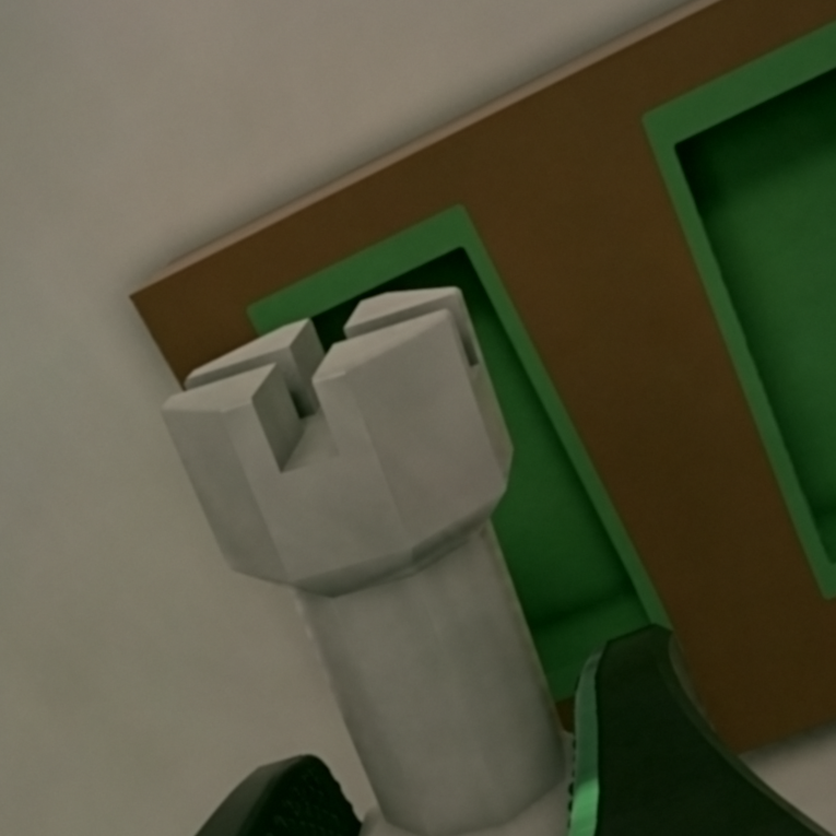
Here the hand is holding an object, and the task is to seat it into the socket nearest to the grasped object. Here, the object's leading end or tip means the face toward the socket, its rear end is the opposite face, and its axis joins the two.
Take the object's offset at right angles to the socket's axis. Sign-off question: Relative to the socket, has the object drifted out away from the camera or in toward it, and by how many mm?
In toward the camera, 7.6 mm
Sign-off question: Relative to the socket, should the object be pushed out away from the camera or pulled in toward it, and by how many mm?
Out away from the camera, 7.6 mm
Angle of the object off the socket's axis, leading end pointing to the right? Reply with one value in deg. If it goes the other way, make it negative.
0
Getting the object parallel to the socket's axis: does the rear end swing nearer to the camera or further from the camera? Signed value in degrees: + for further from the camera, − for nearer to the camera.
0
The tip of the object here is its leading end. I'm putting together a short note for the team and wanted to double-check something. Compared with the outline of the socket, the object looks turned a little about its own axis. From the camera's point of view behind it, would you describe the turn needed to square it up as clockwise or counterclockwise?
Counterclockwise
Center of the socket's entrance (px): (468, 490)
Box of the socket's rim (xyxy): [267, 240, 655, 705]
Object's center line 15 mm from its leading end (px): (416, 663)
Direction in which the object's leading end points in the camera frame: [0.09, -0.45, 0.89]
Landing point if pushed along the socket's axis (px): (478, 420)
